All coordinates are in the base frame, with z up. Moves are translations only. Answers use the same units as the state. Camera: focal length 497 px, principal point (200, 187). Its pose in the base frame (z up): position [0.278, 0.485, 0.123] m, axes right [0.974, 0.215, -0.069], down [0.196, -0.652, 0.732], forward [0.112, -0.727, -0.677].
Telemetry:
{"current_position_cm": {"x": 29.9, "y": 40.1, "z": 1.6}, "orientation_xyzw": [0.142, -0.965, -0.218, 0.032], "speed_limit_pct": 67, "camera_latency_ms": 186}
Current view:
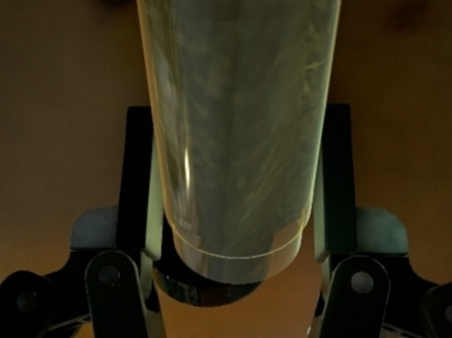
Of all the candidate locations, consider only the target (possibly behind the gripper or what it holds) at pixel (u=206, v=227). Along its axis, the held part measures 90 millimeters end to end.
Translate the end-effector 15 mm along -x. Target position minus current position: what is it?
{"x": -1.5, "y": 0.0, "z": 0.0}
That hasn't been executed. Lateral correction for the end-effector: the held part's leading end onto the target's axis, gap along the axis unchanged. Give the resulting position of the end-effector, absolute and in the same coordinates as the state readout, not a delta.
{"x": 28.9, "y": 39.8, "z": 1.1}
